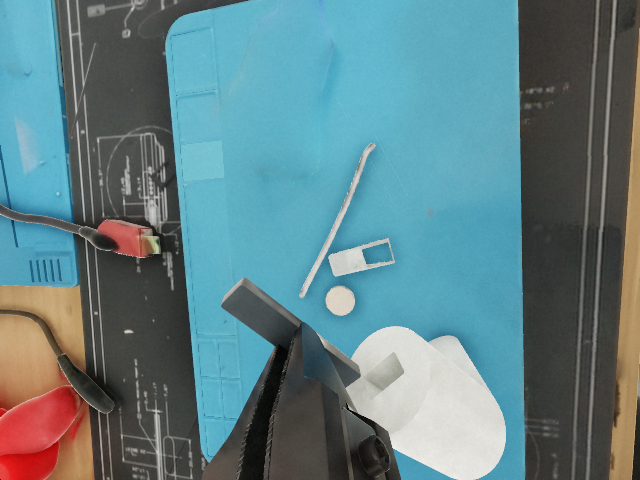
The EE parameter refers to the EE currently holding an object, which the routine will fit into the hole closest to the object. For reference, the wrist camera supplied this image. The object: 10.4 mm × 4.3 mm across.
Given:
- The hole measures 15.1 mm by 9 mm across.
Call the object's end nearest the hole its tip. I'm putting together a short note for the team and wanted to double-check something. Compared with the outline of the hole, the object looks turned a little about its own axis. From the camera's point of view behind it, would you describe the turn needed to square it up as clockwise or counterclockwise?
Counterclockwise
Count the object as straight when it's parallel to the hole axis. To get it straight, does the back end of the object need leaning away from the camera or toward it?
Toward the camera
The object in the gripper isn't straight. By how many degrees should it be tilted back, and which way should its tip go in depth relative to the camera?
3°, tip away from the camera
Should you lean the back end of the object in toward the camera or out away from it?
toward
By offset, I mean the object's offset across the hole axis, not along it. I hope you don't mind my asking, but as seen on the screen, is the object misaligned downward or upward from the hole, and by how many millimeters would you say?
Downward, 6.6 mm
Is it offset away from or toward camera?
Away
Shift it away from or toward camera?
Toward
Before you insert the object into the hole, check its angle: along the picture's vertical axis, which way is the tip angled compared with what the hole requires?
Down
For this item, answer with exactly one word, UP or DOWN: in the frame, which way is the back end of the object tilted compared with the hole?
UP
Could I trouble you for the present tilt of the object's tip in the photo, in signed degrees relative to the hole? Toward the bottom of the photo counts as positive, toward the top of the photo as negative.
+4°
